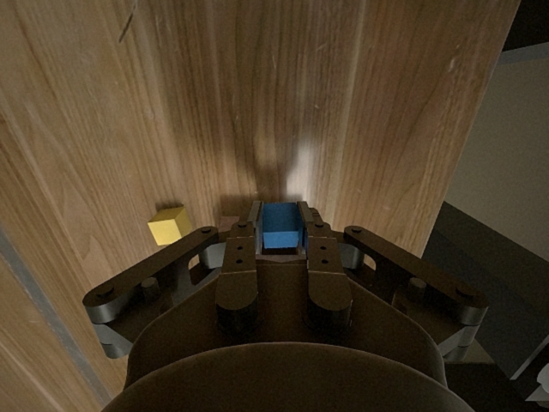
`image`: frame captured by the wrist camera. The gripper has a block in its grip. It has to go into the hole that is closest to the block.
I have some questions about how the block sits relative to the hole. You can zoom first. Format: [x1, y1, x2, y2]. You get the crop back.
[220, 180, 320, 280]
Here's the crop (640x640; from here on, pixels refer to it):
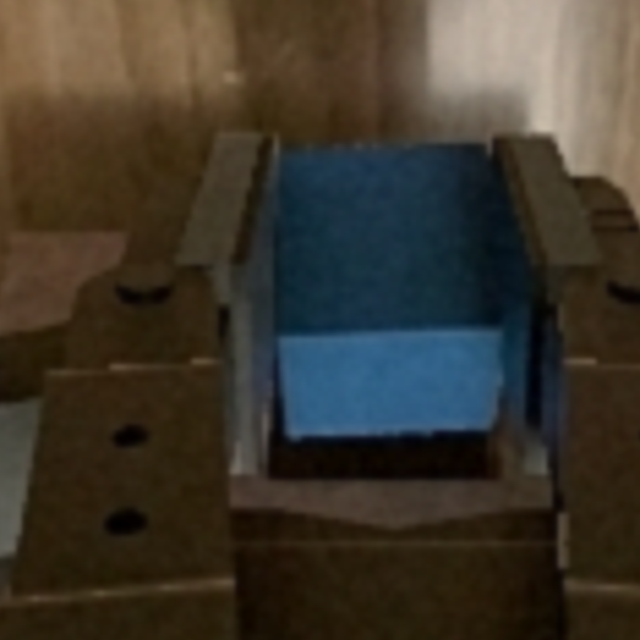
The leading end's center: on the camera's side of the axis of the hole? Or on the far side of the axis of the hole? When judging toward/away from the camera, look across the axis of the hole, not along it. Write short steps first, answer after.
Leading end at (384, 341), hole at (378, 375)
Gap along the axis ≈ 3.0 mm
Pushed straight in, it lands at (384, 355)
Its miss has a component of 20.6 px away from the camera
Scale that way ≈ 6.71 px/mm
Offset = 20.6 / 6.71 = 3.1 mm
Answer: far side
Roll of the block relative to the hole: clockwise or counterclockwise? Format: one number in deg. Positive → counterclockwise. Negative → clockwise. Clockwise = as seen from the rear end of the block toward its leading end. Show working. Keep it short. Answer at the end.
Across its leading end, its midline runs from (285, 345) to (484, 337)
Matched to the hole, that would run from (285, 342) to (484, 341)
So it's rolled about 2° counterclockwise
Answer: 2
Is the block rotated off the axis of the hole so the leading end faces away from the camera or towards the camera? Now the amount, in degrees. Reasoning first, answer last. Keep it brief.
Leading end at (384, 341)
20 mm back along its center line: (386, 258)
If it were straight, that would be at (388, 245)
The difference has a component of 12.8 px towards the camera
At about 6.97 px/mm, that's 12.8 / 6.97 = 1.8 mm
Its rear end leans asin(1.8 / 20) = 5° that way, so its leading end points away from the camera
Answer: away, 5°
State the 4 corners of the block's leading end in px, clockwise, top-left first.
(284, 260), (474, 252), (494, 430), (286, 439)
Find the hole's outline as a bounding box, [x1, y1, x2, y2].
[258, 280, 502, 480]
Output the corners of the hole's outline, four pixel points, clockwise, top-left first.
(268, 280), (486, 280), (502, 480), (258, 480)
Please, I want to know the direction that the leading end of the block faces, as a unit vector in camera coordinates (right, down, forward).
[0.01, 0.58, 0.82]
